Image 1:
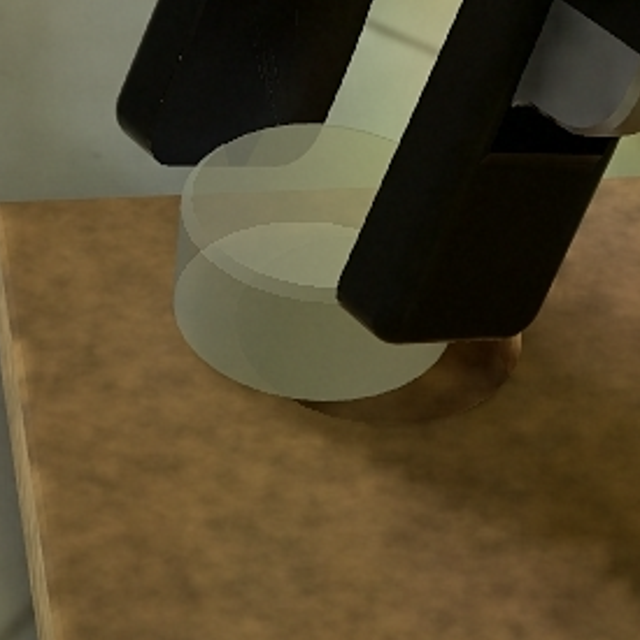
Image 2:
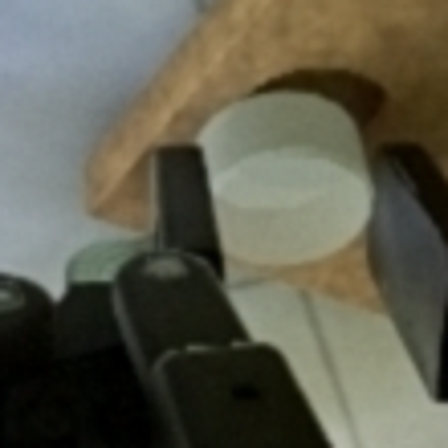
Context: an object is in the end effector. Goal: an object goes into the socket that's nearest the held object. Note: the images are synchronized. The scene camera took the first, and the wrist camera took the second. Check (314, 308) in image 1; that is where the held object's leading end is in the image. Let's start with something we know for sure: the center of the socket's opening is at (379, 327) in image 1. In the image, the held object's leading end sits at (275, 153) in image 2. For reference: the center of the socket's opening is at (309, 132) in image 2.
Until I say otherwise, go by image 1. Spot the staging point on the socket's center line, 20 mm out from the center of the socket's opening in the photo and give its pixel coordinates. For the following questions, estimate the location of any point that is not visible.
(397, 167)
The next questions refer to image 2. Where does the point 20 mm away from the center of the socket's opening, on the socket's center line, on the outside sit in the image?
(333, 230)
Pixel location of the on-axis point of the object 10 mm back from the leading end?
(284, 199)
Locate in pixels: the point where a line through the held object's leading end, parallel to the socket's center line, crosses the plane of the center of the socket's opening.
(275, 150)
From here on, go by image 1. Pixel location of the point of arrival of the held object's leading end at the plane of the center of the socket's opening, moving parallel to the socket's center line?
(313, 313)
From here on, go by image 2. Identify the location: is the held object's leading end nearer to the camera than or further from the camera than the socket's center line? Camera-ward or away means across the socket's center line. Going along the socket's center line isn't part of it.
further
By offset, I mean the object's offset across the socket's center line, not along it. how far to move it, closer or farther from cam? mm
closer, 2.6 mm
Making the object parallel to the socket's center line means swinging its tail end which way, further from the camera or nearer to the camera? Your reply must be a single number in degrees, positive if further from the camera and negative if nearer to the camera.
1
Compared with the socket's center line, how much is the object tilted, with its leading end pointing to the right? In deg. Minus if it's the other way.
0
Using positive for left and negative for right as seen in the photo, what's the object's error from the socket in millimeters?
+5.9 mm
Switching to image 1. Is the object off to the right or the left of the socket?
It's off to the left.
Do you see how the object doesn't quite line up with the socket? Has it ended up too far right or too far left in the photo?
It's ended up too far left.
